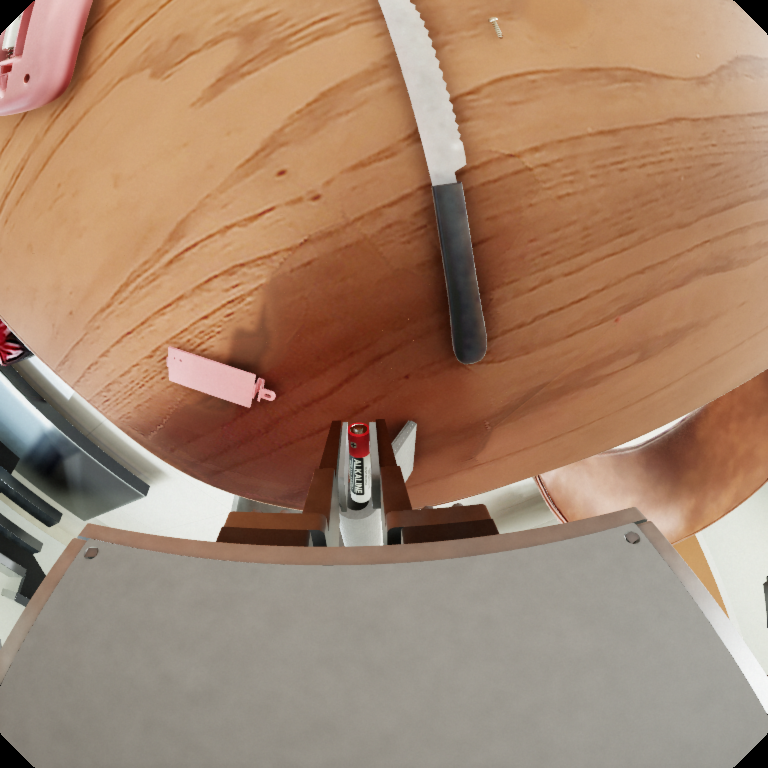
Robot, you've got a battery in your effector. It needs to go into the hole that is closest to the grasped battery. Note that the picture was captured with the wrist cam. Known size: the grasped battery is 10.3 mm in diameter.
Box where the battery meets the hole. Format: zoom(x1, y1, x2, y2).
zoom(310, 430, 410, 530)
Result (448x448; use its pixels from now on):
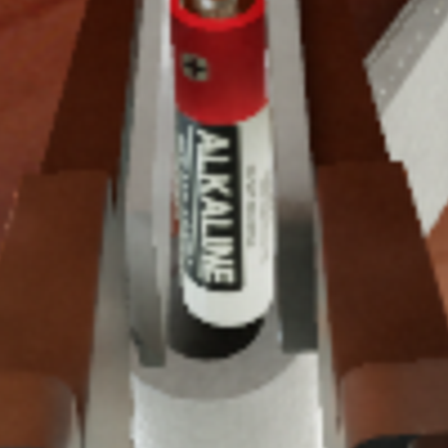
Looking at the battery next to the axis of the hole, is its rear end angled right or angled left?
Right
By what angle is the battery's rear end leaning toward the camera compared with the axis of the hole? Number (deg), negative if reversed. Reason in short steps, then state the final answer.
If it were straight, the battery would be seen about 31° from end-on
It's seen about 42° from end-on
Its rear end leans 42 - 31 = 11° away from the camera, so its leading end points toward the camera
So: -11
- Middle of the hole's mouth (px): [208, 312]
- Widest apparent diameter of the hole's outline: 112 px
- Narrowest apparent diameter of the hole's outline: 95 px
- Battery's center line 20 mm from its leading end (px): [223, 169]
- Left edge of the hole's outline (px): [152, 318]
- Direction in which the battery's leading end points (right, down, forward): [-0.02, 0.87, 0.50]
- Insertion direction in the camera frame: [0.01, 0.75, 0.66]
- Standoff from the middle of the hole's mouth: 4.0 mm
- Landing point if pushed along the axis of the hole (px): [230, 312]
